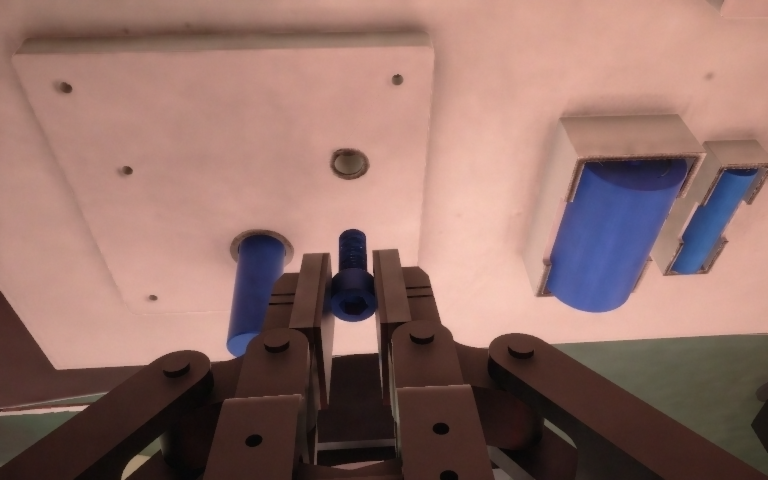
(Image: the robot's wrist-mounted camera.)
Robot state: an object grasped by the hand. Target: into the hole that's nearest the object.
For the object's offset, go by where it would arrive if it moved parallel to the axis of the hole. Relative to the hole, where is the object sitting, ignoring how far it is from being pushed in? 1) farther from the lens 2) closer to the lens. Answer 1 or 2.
1

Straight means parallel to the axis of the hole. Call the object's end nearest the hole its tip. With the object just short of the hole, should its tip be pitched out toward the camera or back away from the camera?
Out toward the camera
